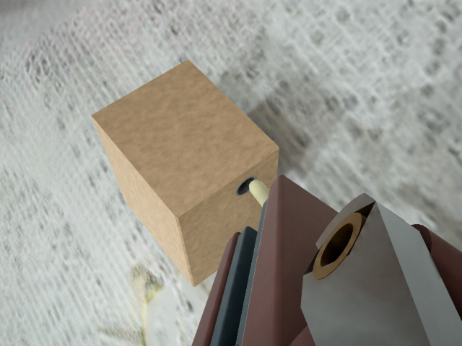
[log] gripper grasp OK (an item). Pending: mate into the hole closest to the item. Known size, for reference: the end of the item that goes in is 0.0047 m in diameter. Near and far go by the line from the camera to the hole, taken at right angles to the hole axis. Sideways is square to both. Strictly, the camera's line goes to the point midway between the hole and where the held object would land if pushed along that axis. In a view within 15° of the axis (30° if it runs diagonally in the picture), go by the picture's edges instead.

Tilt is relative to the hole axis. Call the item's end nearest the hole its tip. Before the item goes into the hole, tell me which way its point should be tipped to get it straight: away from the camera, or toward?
Toward
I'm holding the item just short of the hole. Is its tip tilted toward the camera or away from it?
Away from the camera.
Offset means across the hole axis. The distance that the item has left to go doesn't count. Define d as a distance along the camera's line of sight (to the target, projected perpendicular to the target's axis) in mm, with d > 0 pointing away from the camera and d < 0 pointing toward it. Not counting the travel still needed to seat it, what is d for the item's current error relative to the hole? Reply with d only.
-7.1
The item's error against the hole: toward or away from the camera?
Toward
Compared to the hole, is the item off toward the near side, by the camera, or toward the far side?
Toward the near side, 7.1 mm.
